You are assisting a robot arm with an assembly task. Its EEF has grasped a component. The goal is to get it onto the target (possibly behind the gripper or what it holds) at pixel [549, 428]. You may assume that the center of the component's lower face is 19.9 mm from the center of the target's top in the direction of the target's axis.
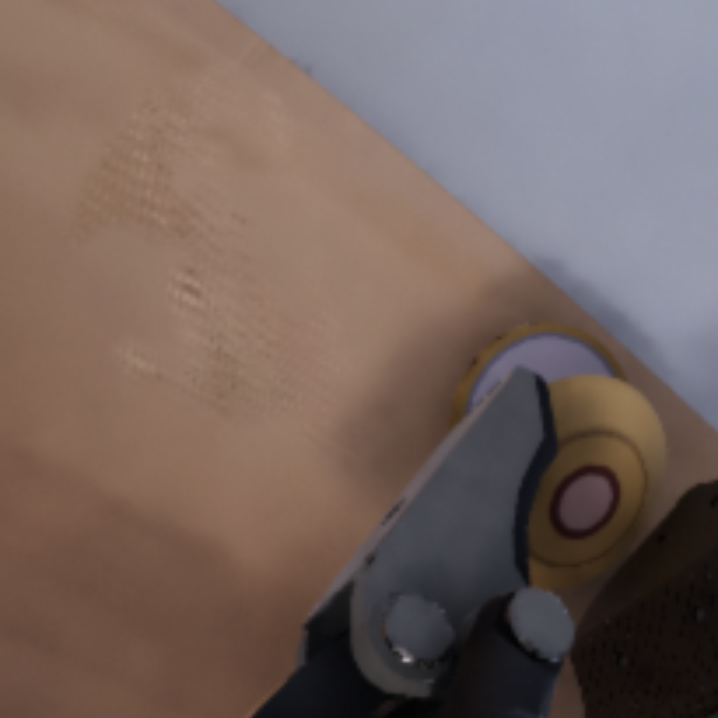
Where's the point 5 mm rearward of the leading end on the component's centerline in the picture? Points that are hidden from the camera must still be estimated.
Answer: (583, 501)
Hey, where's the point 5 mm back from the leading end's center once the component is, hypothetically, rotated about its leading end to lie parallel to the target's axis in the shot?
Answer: (585, 492)
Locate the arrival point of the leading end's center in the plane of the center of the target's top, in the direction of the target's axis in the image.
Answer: (507, 472)
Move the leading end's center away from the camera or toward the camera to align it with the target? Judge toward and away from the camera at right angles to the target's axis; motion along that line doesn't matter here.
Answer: Away
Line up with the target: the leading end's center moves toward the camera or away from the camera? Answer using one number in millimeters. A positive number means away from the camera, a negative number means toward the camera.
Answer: +7
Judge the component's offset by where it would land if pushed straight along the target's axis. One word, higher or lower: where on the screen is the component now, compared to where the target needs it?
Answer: lower
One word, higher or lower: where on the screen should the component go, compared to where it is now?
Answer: higher
